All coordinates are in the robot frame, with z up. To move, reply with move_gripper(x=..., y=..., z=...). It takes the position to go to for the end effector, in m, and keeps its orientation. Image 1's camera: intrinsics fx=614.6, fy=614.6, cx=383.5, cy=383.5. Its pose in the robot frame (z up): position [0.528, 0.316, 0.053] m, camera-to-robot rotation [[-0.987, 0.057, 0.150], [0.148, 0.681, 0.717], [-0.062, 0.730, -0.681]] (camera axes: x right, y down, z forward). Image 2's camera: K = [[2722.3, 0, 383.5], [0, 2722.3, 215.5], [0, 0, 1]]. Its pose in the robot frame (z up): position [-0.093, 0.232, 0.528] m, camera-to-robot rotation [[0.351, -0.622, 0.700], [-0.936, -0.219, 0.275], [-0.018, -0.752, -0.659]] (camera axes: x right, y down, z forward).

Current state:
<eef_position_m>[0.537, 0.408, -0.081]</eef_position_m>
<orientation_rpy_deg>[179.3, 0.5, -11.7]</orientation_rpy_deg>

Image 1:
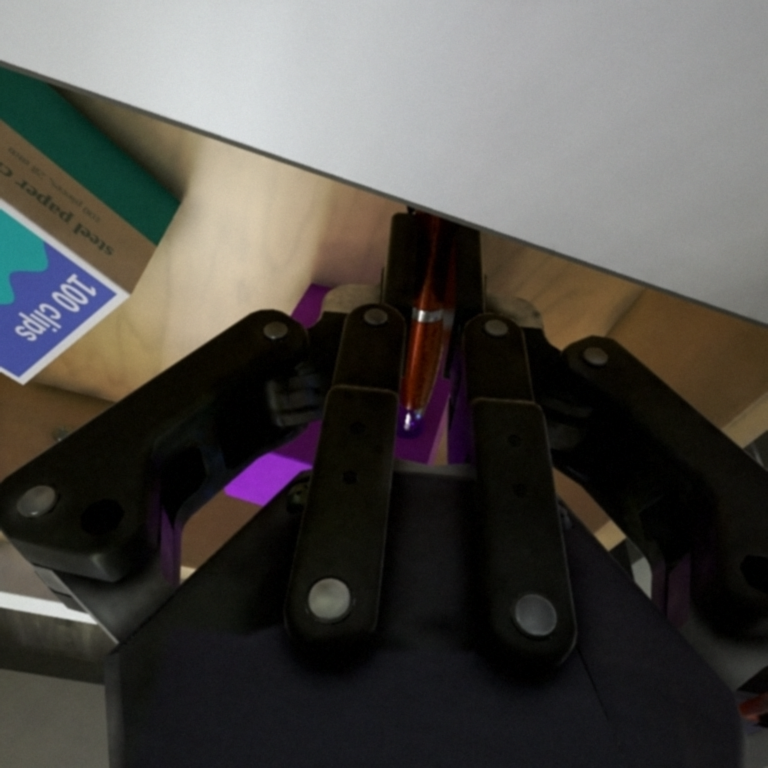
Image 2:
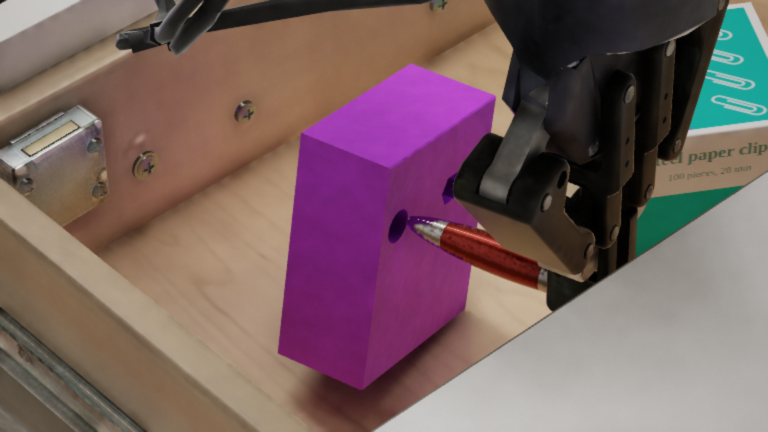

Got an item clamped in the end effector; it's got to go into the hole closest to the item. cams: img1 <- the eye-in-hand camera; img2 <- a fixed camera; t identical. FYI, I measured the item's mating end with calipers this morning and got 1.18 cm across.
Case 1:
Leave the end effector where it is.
move_gripper(x=0.537, y=0.408, z=-0.081)
